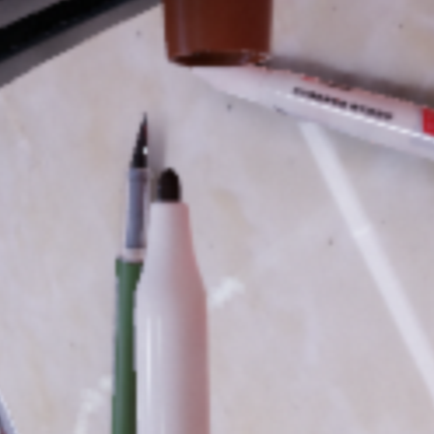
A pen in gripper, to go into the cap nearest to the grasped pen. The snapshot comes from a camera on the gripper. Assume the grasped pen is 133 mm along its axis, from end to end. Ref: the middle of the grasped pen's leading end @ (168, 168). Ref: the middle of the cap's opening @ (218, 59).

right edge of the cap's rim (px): (264, 58)
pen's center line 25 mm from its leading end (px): (173, 398)
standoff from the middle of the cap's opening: 10 mm
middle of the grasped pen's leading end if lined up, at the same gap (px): (219, 167)
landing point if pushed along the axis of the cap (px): (165, 58)

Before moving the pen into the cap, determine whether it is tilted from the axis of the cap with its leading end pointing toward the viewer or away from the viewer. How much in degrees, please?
away, 2 deg

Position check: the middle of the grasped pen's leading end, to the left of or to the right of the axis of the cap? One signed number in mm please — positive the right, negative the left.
-5

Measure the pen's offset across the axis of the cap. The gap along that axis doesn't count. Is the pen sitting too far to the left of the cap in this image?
Yes

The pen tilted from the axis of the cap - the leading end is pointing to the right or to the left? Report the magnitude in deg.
right, 1 deg

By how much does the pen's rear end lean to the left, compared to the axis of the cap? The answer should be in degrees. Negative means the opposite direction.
1
